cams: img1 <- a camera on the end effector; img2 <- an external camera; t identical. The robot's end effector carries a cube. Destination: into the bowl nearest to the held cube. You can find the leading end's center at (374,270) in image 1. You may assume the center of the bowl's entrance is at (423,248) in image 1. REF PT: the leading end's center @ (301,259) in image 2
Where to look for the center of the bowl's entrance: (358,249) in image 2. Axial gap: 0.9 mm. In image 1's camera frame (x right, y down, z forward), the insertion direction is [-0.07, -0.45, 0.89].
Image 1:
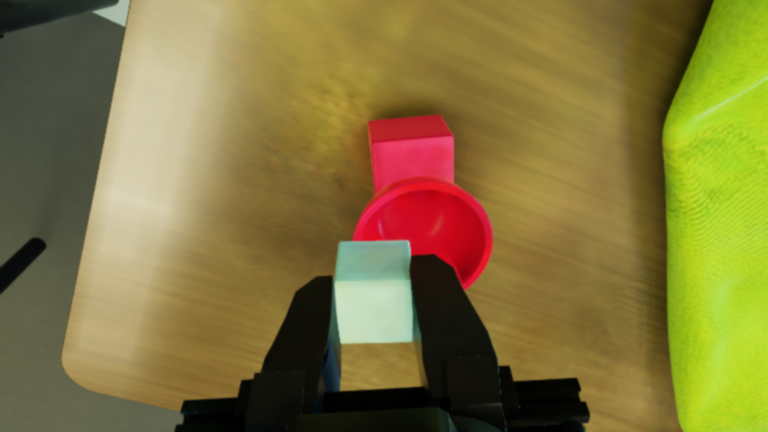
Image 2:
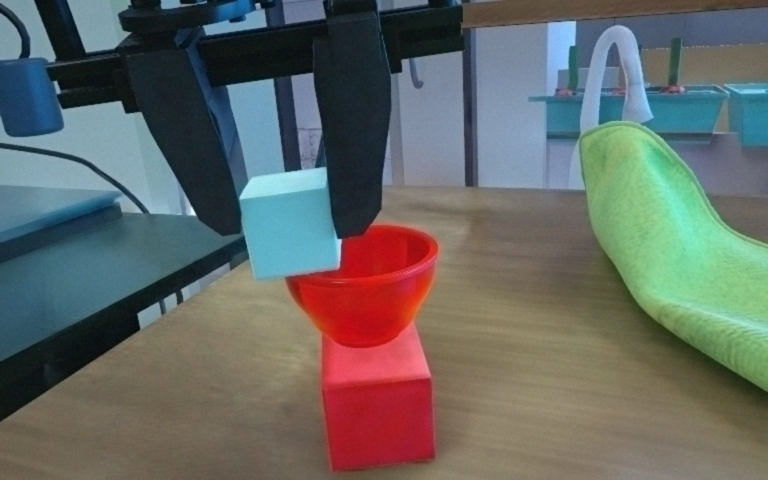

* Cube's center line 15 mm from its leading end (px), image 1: (374,296)
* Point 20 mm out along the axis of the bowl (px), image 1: (432,282)
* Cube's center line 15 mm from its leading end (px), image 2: (291,209)
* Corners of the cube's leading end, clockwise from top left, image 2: (266,250), (342,240), (340,270), (254,282)
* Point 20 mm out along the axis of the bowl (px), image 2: (352,184)
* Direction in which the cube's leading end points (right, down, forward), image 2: [0.13, 0.93, 0.34]
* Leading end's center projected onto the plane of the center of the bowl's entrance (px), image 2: (301,262)
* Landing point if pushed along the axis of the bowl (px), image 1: (374,268)

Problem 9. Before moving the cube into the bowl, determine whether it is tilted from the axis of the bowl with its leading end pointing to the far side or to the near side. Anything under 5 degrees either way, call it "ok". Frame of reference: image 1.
ok

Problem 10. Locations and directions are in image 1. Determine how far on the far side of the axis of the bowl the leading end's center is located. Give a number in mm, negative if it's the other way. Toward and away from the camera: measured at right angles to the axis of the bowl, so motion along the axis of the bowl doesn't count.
4.4

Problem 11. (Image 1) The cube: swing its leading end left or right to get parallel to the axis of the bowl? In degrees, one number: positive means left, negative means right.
3.5

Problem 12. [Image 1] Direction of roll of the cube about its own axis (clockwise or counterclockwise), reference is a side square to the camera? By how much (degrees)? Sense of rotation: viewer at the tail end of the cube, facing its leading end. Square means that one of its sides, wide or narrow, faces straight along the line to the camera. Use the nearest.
1.6 degrees counterclockwise

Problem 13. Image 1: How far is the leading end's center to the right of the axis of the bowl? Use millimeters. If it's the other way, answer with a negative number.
-17.2

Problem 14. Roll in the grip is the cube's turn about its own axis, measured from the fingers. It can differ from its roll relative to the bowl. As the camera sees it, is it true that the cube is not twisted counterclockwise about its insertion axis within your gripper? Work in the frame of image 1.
Yes
